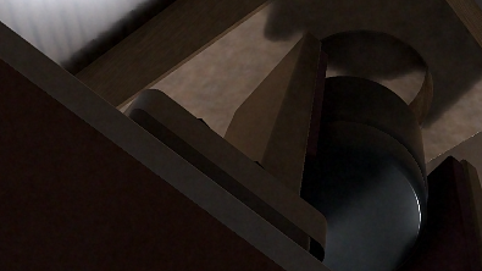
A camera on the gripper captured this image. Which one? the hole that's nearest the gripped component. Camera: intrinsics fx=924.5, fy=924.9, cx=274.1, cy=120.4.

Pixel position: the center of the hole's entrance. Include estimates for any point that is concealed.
[358, 95]
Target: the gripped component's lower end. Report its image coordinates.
[344, 148]
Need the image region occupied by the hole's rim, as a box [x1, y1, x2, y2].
[283, 29, 432, 155]
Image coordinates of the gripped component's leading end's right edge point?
[423, 142]
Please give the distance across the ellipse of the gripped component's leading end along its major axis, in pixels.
157
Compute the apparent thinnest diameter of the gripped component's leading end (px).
139
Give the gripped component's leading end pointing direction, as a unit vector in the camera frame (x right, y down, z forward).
[0.09, -0.42, 0.90]
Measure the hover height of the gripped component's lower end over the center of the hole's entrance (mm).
19.3
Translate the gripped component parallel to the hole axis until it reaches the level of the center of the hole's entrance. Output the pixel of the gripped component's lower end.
[338, 95]
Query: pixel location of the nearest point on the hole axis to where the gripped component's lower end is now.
[364, 148]
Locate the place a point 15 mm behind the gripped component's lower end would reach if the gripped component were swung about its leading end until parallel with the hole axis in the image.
[348, 196]
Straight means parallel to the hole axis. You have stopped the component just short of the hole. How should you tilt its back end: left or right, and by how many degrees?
Right, 4°
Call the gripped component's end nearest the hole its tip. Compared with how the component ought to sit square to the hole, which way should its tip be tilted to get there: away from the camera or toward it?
Toward it
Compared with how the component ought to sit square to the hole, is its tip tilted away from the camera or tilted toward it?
Away from the camera
